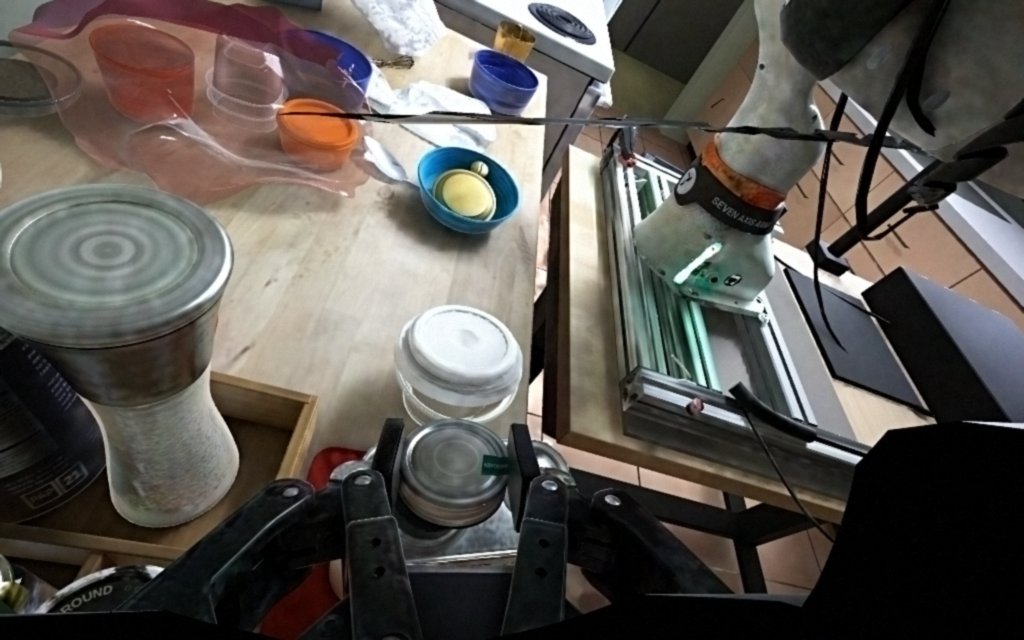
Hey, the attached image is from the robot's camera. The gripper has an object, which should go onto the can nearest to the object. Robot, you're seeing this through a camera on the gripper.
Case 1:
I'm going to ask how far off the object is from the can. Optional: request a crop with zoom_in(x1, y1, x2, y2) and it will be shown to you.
zoom_in(300, 350, 580, 630)
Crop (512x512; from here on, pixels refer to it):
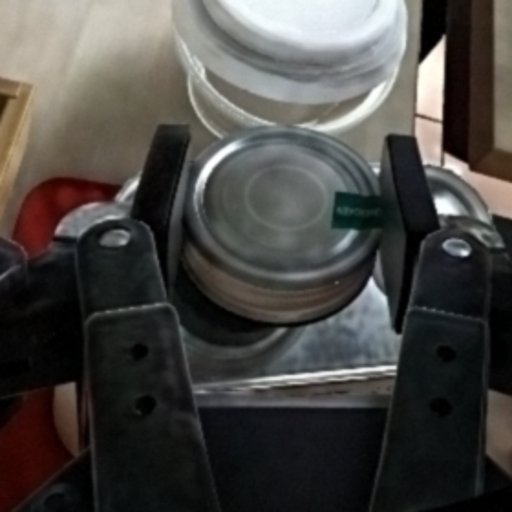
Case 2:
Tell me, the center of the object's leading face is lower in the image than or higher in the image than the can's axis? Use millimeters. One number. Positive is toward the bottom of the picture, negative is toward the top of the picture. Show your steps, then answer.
Bottom at x=278, y=238, can at x=242, y=254
Gap along the axis ≈ 40.8 mm
Pushed straight on, it lands at x=229, y=295
Its miss has a component of 42.8 px toward the bottom of the picture
Scale that way ≈ 4.02 px/mm
Offset = 42.8 / 4.02 = 10.6 mm
=> 10.6
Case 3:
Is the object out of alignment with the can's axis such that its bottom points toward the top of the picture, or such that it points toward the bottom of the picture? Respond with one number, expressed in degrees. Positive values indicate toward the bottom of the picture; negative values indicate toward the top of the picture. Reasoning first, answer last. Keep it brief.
Bottom at x=278, y=238
10 mm back along its center line: x=284, y=206
If it were straight, that would be at x=293, y=220
The difference has a component of 14.9 px toward the top of the picture
At about 4.65 px/mm, that's 14.9 / 4.65 = 3.2 mm
Its rear end leans asin(3.2 / 10) = 19° that way, so its bottom points toward the bottom of the picture
=> 19
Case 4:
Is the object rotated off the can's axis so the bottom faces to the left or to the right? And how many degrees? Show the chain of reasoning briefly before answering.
Bottom at x=278, y=238
10 mm back along its center line: x=284, y=206
If it were straight, that would be at x=293, y=220
The difference has a component of 8.6 px to the left
At about 4.65 px/mm, that's 8.6 / 4.65 = 1.8 mm
Its rear end leans asin(1.8 / 10) = 10° that way, so its bottom points to the right
=> 10° right
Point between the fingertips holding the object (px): x=286, y=167
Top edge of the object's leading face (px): x=282, y=164
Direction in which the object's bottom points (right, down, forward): [-0.19, 0.84, 0.50]
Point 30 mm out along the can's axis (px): x=277, y=210
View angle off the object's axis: 40°
